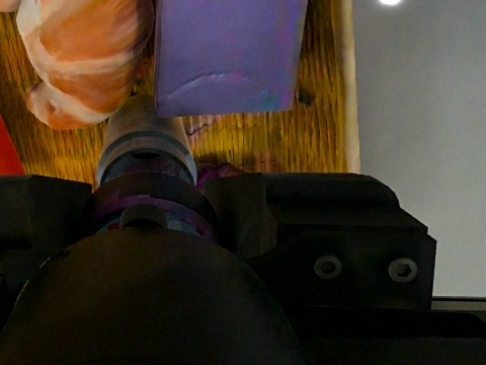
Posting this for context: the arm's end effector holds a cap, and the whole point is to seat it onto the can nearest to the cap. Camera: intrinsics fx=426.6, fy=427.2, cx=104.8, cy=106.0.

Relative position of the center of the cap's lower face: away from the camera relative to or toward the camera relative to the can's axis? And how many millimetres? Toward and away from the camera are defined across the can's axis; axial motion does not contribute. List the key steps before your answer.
Leading end at (147,232), can at (146,192)
Gap along the axis ≈ 28.5 mm
Pushed straight on, it lands at (146,193)
Its miss has a component of 1.1 px away from the camera
Scale that way ≈ 2.17 px/mm
Offset = 1.1 / 2.17 = 0.5 mm
=> away, 0.5 mm

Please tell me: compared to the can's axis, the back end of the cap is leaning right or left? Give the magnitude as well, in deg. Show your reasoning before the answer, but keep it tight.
Leading end at (147,232)
10 mm back along its center line: (147,251)
If it were straight, that would be at (148,250)
The difference has a component of 0.3 px left
At about 3.05 px/mm, that's 0.3 / 3.05 = 0.1 mm
Its back end leans asin(0.1 / 10) = 1° that way, so its leading end points right
=> left, 1°

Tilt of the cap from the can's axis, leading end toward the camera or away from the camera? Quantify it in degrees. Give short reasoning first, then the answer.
If it were straight, the cap would be seen about 33° from end-on
It's seen about 36° from end-on
Its back end leans 36 - 33 = 3° away from the camera, so its leading end points toward the camera
=> toward, 3°
